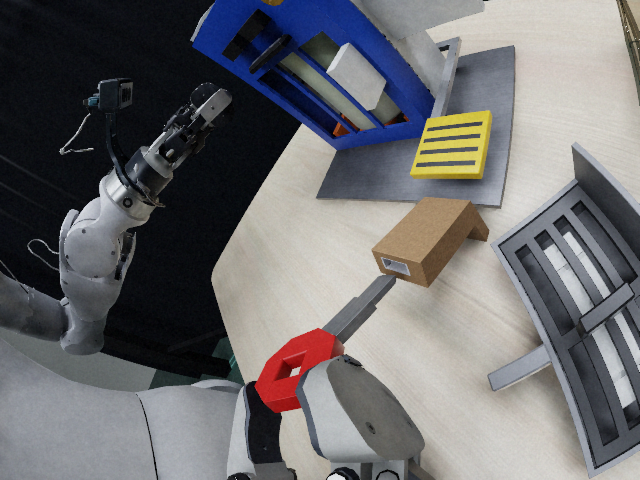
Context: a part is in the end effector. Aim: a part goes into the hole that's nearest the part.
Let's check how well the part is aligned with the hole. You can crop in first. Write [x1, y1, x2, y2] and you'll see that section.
[300, 200, 450, 350]
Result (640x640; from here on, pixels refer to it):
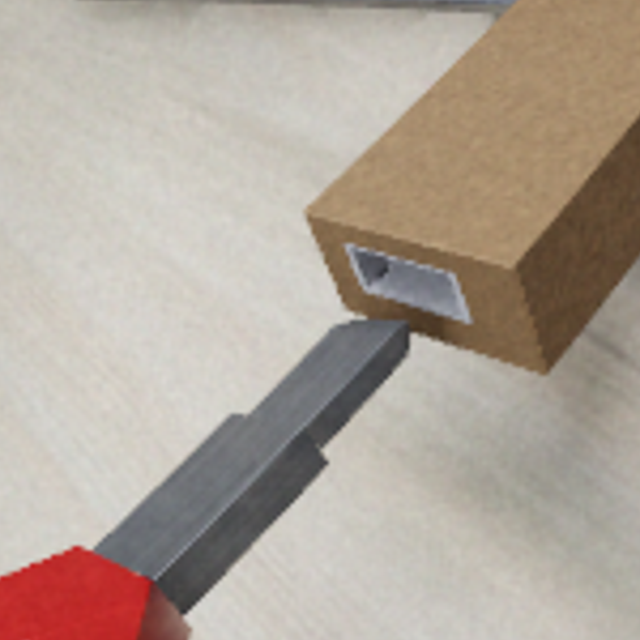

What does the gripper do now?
Turn the part 16 degrees clockwise, as seen from its back end. Shift the part 2 mm to the left. Then slide it straight in.

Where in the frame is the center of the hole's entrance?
(406, 282)

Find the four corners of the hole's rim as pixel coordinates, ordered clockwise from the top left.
(350, 247), (449, 275), (464, 319), (367, 289)

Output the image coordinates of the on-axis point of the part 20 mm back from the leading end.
(277, 438)

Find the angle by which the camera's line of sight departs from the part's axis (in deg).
63

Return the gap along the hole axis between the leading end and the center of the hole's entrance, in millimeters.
6

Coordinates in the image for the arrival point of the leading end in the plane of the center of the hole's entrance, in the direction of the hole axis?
(415, 291)

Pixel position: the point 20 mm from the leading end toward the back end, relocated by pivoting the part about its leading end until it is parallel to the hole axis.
(276, 436)
